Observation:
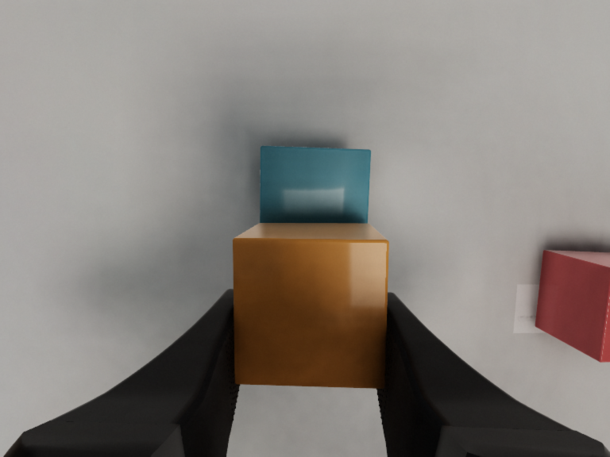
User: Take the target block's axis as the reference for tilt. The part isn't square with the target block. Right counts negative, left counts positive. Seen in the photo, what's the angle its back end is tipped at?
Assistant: 8°

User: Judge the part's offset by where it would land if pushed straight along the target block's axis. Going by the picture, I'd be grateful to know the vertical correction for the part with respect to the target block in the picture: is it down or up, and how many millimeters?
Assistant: Up, 26.9 mm

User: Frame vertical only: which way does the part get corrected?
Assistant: Toward the top

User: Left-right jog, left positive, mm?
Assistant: -1.0 mm

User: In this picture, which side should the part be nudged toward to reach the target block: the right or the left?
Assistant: It should be nudged toward the right.

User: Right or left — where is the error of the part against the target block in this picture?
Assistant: Left
